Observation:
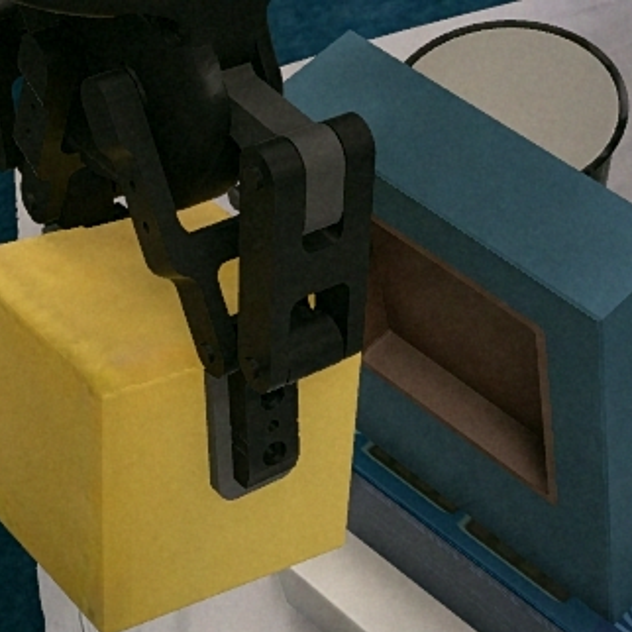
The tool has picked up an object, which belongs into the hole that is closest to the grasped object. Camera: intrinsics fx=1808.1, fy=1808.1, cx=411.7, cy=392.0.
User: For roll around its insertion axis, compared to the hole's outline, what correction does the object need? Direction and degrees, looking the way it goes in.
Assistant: Clockwise 9°

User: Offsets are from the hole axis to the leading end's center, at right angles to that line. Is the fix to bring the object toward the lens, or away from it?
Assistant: Away from the lens, 8 mm.

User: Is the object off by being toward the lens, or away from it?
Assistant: Toward the lens, 8 mm.

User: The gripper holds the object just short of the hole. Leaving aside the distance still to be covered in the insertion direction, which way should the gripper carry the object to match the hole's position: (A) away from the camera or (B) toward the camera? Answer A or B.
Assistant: A

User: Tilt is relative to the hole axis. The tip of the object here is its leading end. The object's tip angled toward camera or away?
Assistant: away

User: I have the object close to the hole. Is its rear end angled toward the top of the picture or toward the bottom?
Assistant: Top

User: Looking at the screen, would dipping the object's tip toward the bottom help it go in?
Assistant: No

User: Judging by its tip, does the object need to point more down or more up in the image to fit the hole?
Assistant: up

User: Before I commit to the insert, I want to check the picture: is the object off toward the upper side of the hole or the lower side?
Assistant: It's off toward the upper side in the picture.
